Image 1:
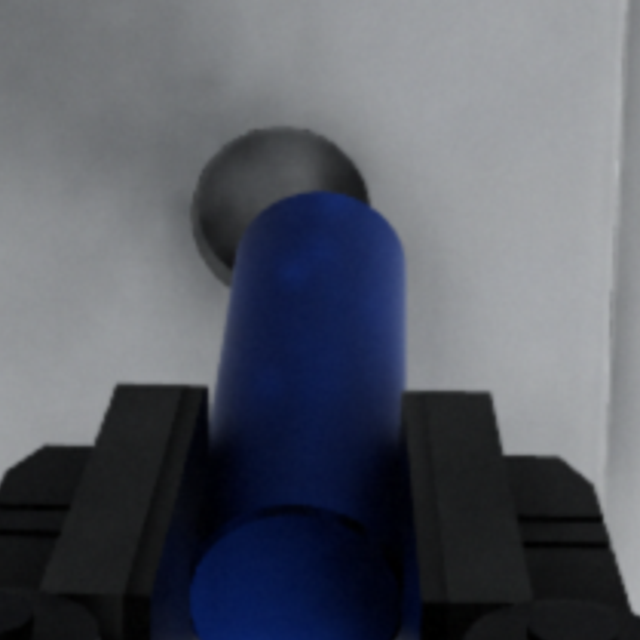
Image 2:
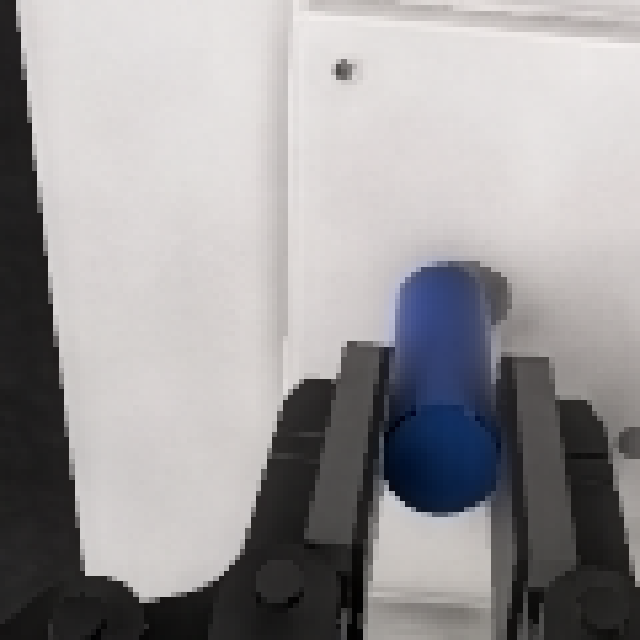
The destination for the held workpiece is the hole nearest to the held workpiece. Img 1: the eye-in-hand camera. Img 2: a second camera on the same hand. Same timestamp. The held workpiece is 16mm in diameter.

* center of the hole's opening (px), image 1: (280, 215)
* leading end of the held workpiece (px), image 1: (320, 265)
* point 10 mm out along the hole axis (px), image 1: (277, 234)
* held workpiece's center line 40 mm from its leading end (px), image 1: (301, 525)
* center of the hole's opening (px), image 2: (463, 299)
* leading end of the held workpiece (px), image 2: (441, 305)
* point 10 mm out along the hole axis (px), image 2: (462, 337)
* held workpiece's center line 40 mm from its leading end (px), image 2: (441, 425)
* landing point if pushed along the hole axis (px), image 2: (443, 281)
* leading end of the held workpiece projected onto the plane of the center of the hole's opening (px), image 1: (321, 252)

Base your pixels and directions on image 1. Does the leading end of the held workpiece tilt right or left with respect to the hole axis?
right

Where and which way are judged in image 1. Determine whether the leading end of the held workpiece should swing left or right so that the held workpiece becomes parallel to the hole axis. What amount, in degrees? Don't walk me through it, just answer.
left, 1.6°

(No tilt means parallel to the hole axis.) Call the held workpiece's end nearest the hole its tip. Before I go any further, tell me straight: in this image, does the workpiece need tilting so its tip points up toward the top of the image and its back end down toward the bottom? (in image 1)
No

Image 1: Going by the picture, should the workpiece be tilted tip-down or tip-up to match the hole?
tip-down

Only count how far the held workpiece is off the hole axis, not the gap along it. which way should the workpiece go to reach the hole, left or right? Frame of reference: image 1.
left

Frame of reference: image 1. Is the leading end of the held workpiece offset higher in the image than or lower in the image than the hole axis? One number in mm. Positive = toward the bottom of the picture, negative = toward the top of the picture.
3.7

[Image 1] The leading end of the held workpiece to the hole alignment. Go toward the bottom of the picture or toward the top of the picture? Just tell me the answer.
up
